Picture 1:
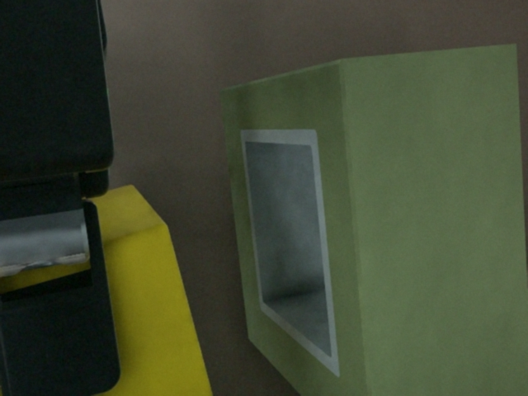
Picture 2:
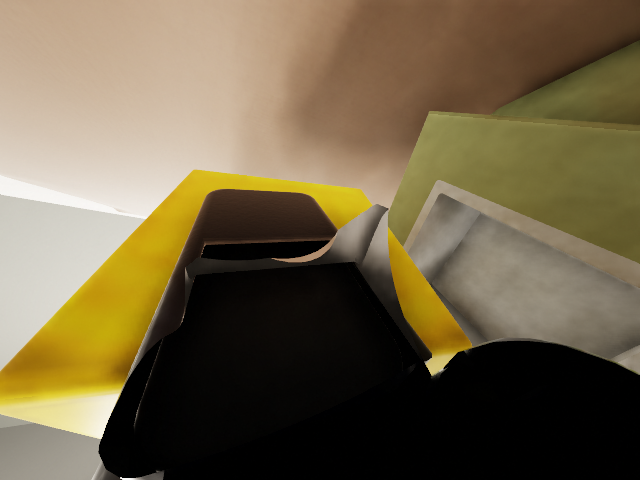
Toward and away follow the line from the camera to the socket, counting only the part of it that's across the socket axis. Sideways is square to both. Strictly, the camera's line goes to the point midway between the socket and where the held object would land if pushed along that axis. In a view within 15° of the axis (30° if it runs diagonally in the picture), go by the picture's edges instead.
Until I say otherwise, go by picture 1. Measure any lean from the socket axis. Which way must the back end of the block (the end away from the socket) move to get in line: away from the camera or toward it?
Toward it

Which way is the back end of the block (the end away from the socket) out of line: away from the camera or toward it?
Away from the camera

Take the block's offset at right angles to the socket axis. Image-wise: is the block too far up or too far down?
Too far down

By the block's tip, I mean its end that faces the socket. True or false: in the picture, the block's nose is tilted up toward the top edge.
True

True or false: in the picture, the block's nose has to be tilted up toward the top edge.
False

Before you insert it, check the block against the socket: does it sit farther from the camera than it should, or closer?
Closer

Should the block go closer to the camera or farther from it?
Farther

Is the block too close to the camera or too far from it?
Too close
